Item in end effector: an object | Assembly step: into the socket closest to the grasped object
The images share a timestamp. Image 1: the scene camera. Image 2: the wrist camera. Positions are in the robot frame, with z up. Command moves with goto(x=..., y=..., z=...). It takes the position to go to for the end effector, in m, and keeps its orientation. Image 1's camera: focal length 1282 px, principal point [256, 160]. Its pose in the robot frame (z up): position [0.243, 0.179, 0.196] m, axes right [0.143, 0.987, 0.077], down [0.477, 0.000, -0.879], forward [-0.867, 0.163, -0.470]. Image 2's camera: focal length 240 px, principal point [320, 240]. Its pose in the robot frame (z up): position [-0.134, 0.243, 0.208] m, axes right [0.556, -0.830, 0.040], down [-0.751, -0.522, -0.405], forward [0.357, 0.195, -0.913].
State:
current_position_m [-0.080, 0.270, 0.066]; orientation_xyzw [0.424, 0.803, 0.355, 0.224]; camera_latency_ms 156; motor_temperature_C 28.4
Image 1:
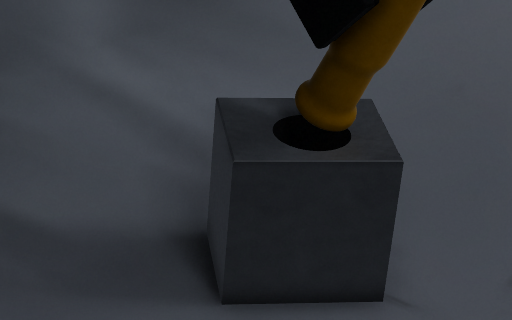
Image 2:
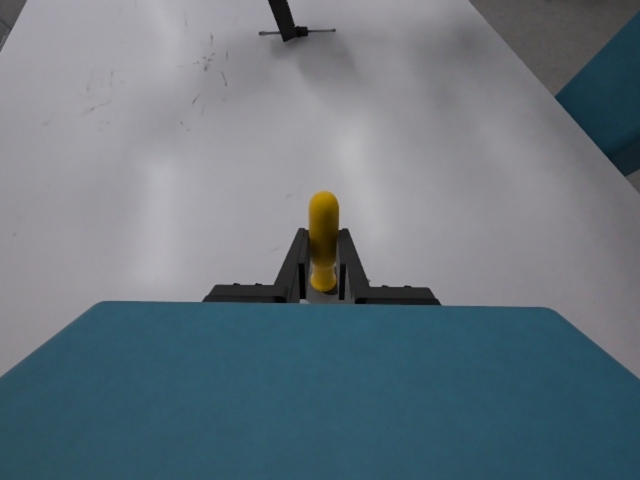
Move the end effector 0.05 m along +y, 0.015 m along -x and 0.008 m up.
goto(x=-0.095, y=0.320, z=0.074)
